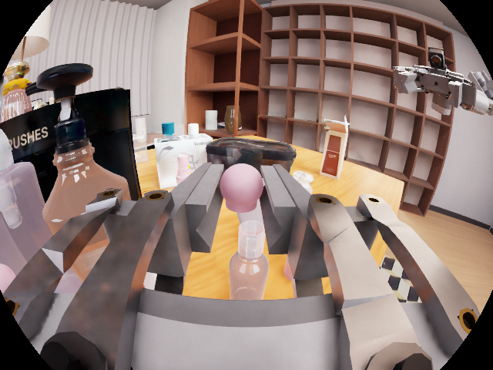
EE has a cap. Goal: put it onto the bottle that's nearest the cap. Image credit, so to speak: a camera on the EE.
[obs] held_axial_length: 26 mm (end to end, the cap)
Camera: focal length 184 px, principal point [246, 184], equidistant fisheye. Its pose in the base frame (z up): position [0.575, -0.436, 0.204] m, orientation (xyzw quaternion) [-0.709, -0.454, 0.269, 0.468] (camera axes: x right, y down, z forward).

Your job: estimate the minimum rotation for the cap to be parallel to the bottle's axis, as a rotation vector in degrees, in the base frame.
[0, 1, 0]

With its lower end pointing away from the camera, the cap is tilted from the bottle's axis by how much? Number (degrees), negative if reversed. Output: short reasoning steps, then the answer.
If it were straight, the cap would be seen about 59° from end-on
It's seen about 60° from end-on
Its back end leans 60 - 59 = 1° away from the camera, so its lower end points towards the camera
Answer: -1

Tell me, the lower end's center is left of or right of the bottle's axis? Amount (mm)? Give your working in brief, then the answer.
Lower end at [241, 204], bottle at [252, 227]
Gap along the axis ≈ 16.2 mm
Pushed straight on, it lands at [240, 225]
Its miss has a component of 11.7 px left
Scale that way ≈ 1.52 px/mm
Offset = 11.7 / 1.52 = 7.7 mm
Answer: left, 7.7 mm

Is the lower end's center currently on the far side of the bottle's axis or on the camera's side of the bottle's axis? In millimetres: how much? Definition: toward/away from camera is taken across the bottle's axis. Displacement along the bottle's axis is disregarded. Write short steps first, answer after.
Lower end at [241, 204], bottle at [252, 227]
Gap along the axis ≈ 16.2 mm
Pushed straight on, it lands at [240, 225]
Its miss has a component of 1.5 px away from the camera
Scale that way ≈ 0.92 px/mm
Offset = 1.5 / 0.92 = 1.6 mm
Answer: far side, 1.6 mm

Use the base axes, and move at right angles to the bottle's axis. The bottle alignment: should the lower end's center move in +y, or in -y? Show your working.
Move right ≈ 7.7 mm, along [0.47, 0.88, 0.00]
Move away from the camera ≈ -1.6 mm, along [-0.88, 0.47, 0.00]
y: 7.7 × 0.88 + -1.6 × 0.47 = 6.0 mm
Answer: +y
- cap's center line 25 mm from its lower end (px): [242, 165]
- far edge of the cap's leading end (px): [242, 197]
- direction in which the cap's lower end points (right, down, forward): [-0.03, 0.92, 0.40]
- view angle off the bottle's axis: 52 deg
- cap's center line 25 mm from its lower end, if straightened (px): [242, 166]
